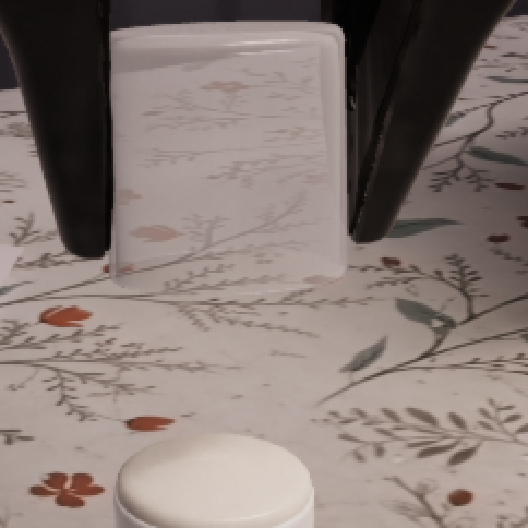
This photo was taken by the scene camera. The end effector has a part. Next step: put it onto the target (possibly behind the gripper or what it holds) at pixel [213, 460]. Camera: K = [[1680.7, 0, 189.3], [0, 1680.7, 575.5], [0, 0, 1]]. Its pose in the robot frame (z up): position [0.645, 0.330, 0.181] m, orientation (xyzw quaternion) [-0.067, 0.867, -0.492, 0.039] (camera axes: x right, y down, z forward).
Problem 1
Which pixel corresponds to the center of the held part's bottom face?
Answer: [228, 272]
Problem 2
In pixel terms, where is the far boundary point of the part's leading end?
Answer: [228, 250]
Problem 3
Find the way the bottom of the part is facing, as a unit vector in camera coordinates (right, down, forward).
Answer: [0.03, 0.93, 0.36]
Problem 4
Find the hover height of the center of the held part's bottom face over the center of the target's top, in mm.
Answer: 23
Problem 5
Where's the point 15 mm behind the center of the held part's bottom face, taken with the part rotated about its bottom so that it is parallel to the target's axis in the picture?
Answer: [229, 135]
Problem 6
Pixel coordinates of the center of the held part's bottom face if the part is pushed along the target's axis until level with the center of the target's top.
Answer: [226, 457]
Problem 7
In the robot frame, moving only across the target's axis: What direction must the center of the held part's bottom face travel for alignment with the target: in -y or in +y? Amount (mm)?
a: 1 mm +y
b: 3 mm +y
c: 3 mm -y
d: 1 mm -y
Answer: a
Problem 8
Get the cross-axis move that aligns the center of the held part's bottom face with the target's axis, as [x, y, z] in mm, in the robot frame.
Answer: [1.3, 1.1, 0.0]
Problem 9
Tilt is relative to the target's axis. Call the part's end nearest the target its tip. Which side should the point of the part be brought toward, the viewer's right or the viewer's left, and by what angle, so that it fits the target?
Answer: The viewer's left, 2°
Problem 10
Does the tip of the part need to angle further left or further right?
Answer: Further left
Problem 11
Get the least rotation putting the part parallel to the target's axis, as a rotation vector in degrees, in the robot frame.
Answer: [-9, -3, 0]
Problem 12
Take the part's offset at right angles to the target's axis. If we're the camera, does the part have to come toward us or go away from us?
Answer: toward us
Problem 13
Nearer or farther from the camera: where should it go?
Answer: nearer
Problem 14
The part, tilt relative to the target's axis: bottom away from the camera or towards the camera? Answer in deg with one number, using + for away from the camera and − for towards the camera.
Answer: -10
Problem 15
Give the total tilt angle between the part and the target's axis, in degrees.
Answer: 10
